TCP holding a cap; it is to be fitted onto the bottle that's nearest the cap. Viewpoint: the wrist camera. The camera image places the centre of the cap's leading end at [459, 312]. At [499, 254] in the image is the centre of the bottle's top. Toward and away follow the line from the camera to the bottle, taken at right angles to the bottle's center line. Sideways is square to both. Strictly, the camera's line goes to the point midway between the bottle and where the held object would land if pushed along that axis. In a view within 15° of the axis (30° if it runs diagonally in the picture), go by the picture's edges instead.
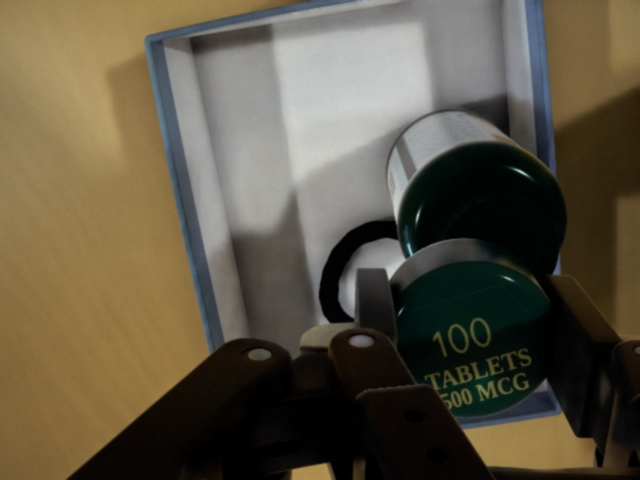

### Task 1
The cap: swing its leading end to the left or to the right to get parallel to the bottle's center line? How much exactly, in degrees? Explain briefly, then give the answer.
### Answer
Leading end at [459, 312]
10 mm back along its center line: [465, 330]
If it were straight, that would be at [466, 329]
The difference has a component of 0.9 px to the left
At about 4.29 px/mm, that's 0.9 / 4.29 = 0.2 mm
Its rear end leans asin(0.2 / 10) = 1° that way, so its leading end points to the right
=> 1° left
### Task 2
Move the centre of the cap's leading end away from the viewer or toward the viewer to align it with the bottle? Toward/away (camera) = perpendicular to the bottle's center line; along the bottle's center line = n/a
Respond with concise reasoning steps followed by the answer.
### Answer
Leading end at [459, 312], bottle at [499, 254]
Gap along the axis ≈ 16.4 mm
Pushed straight on, it lands at [450, 287]
Its miss has a component of 9.7 px away from the viewer
Scale that way ≈ 3.45 px/mm
Offset = 9.7 / 3.45 = 2.8 mm
=> toward
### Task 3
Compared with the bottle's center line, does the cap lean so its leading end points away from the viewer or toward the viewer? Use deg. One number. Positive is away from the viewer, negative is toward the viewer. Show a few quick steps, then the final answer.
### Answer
If it were straight, the cap would be seen about 26° from end-on
It's seen about 27° from end-on
Its rear end leans 27 - 26 = 1° away from the viewer, so its leading end points toward the viewer
=> -1
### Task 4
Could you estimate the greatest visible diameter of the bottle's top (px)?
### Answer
120
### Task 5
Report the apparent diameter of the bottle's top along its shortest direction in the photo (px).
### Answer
108
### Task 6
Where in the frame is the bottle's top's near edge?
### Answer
[476, 203]
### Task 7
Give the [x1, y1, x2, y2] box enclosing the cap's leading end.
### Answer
[380, 237, 540, 381]
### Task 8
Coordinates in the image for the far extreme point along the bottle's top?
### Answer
[522, 302]
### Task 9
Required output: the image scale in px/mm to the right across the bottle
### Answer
3.8
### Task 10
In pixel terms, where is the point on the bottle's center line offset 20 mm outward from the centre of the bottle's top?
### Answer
[516, 282]
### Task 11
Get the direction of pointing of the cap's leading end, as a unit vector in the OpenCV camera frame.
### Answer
[0.05, -0.34, 0.94]
